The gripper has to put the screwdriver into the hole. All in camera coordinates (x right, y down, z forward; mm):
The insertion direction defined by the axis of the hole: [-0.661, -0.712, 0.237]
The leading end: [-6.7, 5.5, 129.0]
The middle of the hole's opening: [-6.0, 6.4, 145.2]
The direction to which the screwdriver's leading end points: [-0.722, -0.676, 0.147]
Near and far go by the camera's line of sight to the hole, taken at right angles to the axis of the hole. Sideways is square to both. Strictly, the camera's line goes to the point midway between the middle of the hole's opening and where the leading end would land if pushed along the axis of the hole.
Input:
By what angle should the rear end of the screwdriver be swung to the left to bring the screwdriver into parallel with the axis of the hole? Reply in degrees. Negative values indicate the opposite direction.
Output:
4

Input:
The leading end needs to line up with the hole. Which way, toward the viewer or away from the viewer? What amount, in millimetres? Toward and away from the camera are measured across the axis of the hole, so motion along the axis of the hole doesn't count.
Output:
Away, 16 mm

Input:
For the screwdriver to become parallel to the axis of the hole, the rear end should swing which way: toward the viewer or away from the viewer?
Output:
Toward

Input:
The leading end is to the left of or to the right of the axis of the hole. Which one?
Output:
Left
